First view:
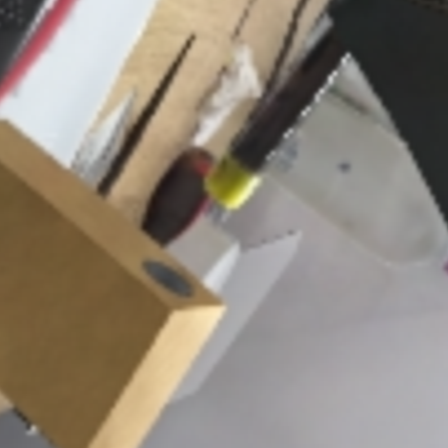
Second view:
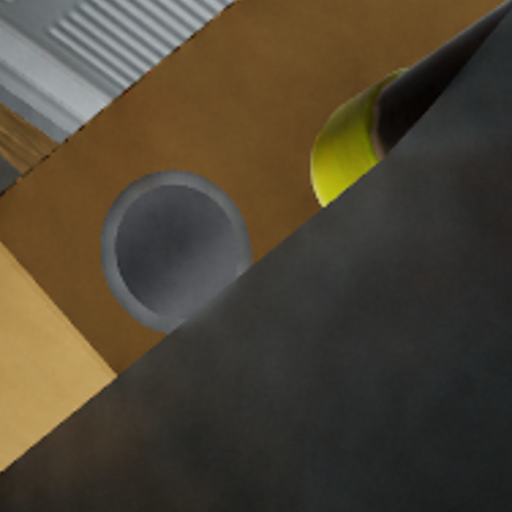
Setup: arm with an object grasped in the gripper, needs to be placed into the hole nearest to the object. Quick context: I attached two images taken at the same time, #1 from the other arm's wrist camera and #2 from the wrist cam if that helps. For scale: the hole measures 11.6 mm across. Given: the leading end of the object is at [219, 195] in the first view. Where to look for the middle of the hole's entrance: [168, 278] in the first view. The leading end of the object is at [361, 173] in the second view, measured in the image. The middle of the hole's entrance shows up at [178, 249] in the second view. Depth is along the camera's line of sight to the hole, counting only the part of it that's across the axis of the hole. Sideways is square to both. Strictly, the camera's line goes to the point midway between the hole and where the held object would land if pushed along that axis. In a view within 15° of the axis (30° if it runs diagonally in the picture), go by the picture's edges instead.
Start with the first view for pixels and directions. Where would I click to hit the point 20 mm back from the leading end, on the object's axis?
[268, 134]
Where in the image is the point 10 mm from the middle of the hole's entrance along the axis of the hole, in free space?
[188, 244]
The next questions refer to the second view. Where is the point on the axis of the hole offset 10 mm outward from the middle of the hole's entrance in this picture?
[237, 209]
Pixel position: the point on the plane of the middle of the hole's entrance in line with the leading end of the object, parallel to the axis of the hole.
[211, 271]
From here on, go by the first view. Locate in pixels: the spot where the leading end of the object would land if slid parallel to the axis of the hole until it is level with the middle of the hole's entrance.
[172, 274]
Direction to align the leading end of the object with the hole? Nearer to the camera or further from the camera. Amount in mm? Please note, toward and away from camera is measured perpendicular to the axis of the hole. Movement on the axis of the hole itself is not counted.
3.5 mm nearer
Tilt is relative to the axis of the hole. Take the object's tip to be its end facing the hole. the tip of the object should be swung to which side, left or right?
right
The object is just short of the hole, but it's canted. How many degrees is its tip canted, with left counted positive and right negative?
+7°
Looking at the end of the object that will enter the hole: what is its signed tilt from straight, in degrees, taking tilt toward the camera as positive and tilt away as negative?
-5°
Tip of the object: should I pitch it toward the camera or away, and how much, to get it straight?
Toward, 5°
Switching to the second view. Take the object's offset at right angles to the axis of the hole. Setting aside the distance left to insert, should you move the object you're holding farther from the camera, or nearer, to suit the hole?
Nearer
